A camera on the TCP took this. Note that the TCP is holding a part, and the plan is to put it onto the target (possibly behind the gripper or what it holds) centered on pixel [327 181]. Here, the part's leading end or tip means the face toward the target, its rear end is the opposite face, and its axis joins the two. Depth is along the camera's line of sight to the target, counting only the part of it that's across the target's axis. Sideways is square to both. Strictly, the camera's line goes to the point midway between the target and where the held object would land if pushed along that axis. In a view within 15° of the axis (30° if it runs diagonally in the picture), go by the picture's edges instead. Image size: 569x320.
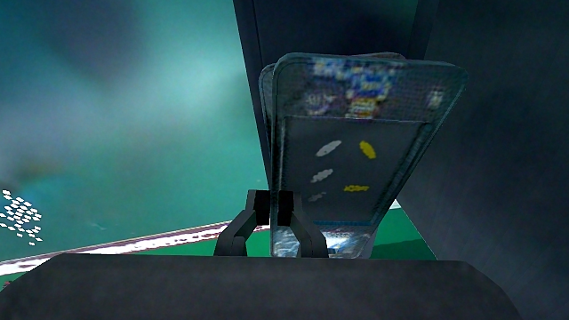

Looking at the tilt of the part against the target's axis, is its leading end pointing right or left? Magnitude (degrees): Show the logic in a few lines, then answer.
Leading end at x=329, y=190
10 mm back along its center line: x=332, y=200
If it were straight, that would be at x=332, y=199
The difference has a component of 0.6 px left
At about 1.46 px/mm, that's 0.6 / 1.46 = 0.4 mm
Its rear end leans asin(0.4 / 10) = 2° that way, so its leading end points right
Answer: right, 2°
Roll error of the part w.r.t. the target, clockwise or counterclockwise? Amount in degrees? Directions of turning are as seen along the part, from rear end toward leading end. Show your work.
Across its leading end, its midline runs from x=271, y=188 to x=386, y=191
Matched to the target, that would run from x=271, y=193 to x=389, y=185
So it's rolled about 8° clockwise
Answer: clockwise, 8°
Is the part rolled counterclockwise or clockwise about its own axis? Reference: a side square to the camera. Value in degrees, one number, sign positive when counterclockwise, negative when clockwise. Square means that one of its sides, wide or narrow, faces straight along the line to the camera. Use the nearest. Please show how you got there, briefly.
Across its leading end, its midline runs from x=271, y=188 to x=386, y=191
Square to the camera, that would run from x=274, y=202 to x=391, y=176
So it's rolled about 21° clockwise
Answer: -21
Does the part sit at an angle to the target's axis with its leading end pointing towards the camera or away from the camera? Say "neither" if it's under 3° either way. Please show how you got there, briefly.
Leading end at x=329, y=190
10 mm back along its center line: x=332, y=200
If it were straight, that would be at x=332, y=199
The difference has a component of 0.9 px away from the camera
At about 1.01 px/mm, that's 0.9 / 1.01 = 0.9 mm
Its rear end leans asin(0.9 / 10) = 5° that way, so its leading end points towards the camera
Answer: towards
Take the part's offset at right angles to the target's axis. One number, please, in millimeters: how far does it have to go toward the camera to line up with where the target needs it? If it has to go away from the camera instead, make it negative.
-4.0 mm
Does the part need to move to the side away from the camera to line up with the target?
Yes
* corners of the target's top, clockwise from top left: x=254, y=66, x=413, y=50, x=366, y=243, x=283, y=248
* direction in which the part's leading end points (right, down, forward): [-0.01, -0.63, 0.78]
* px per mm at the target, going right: 1.3
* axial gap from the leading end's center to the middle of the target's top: 13.7 mm
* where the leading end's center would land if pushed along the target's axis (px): x=326, y=178
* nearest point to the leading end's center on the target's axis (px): x=331, y=193
